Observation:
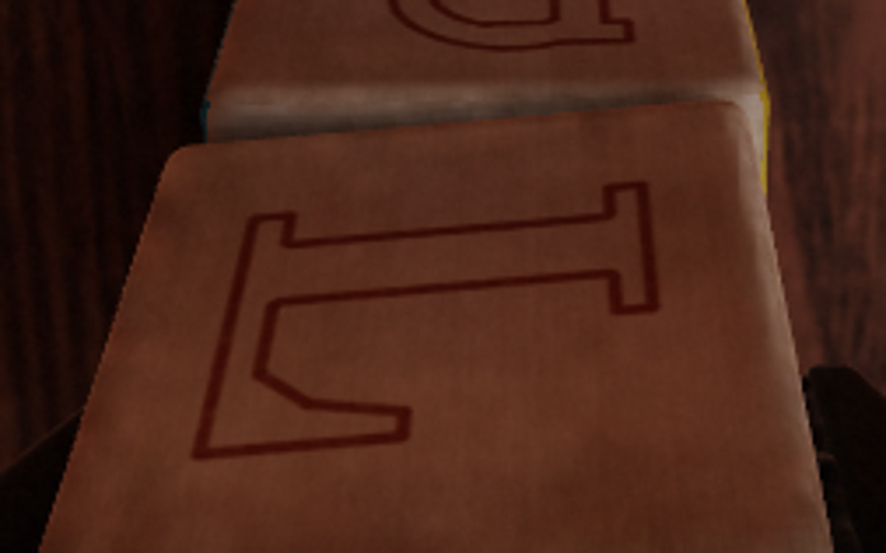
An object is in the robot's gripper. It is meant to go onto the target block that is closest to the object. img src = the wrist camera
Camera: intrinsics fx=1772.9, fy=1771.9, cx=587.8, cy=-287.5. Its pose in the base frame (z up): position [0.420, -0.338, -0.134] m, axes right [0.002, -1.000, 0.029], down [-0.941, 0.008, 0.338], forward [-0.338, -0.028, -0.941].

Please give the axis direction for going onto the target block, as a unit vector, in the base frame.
[0.00, 0.00, -1.00]
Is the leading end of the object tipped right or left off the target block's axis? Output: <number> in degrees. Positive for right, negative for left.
0
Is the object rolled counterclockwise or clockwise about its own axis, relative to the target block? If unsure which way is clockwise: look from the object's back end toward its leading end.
Counterclockwise
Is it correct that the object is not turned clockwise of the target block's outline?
Yes
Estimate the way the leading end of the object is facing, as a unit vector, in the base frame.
[0.03, 0.00, -1.00]
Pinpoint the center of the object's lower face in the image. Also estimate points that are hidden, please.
[485, 343]
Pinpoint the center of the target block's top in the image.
[490, 336]
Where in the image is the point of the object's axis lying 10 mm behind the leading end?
[480, 485]
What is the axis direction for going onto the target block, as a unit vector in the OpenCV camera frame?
[-0.03, -0.34, 0.94]
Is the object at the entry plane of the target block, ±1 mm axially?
Yes
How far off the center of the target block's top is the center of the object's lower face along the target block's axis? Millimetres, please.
0.4 mm
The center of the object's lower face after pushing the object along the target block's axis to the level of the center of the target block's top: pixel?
[485, 337]
